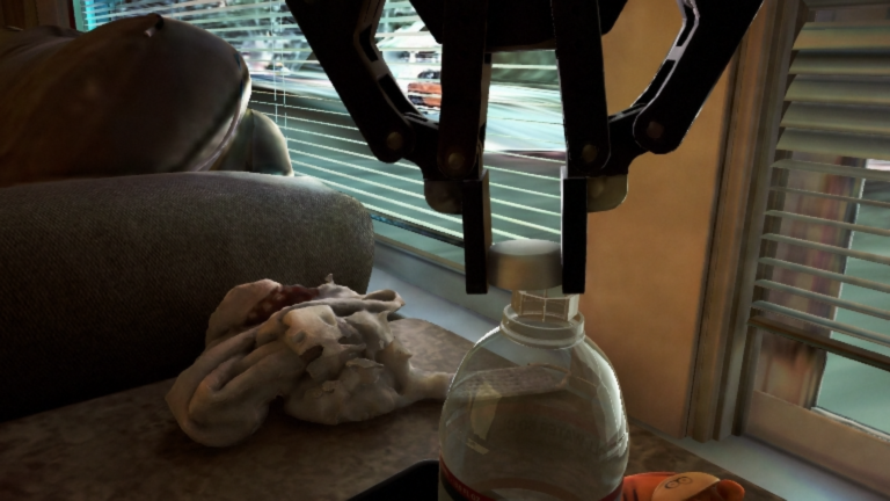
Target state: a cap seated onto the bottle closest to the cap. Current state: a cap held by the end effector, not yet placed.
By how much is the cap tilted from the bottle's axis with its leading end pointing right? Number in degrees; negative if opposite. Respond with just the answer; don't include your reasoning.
5
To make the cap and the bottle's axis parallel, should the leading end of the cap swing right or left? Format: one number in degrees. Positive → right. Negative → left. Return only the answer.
-5
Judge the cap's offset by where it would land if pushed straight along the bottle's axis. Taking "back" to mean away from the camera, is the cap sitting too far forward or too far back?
too far back
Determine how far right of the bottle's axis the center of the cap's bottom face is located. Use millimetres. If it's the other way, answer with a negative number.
-6.6
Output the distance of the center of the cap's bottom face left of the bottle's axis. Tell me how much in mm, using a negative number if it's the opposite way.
6.6
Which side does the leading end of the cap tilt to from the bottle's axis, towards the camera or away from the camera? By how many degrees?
Towards, 2 degrees
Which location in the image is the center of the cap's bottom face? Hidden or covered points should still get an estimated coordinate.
[526, 279]
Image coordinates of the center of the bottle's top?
[545, 288]
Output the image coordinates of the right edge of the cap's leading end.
[567, 279]
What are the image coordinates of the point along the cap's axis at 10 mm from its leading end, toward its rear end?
[525, 249]
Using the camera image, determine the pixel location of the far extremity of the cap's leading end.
[527, 268]
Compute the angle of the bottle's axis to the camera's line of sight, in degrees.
71 degrees
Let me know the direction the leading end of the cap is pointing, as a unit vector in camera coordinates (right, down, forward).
[0.05, 0.97, 0.23]
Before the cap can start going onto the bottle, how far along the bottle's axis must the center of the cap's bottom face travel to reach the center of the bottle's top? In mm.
1.7 mm
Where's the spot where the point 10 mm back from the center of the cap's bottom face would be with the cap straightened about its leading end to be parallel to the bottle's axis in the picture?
[528, 249]
